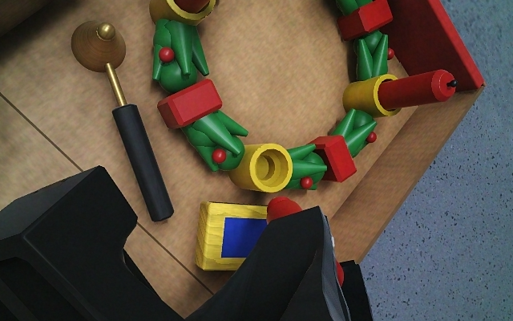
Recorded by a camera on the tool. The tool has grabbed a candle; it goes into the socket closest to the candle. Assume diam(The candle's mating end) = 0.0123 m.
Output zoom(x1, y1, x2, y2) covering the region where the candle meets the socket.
zoom(190, 140, 360, 310)
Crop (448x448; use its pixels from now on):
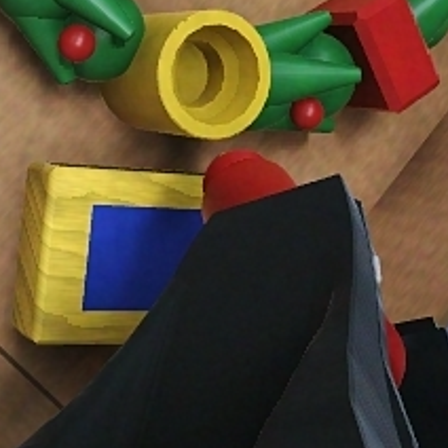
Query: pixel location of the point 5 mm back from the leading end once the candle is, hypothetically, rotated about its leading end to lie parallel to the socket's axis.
[251, 182]
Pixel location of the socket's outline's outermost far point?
[259, 81]
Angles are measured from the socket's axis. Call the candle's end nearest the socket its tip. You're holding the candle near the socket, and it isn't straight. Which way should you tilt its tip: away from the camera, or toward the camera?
toward
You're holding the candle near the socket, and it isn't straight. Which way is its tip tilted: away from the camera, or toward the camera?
away
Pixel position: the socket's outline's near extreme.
[171, 68]
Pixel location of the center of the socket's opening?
[216, 74]
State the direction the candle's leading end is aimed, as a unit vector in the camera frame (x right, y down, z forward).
[-0.17, -0.29, 0.94]
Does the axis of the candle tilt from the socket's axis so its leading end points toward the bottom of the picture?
no
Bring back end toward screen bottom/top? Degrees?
Toward screen top, 19°
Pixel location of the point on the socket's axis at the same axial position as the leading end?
[255, 76]
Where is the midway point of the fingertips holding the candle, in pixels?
[336, 275]
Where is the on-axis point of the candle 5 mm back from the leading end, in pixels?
[242, 191]
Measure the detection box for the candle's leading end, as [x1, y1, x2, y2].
[201, 146, 270, 211]
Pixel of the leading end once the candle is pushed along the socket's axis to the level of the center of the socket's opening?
[197, 171]
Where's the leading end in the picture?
[235, 179]
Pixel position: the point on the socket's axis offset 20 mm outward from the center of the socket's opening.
[275, 77]
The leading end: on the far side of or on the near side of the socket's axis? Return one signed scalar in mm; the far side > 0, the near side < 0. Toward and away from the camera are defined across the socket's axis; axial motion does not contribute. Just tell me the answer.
-2
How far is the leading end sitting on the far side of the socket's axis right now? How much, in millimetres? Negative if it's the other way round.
-2
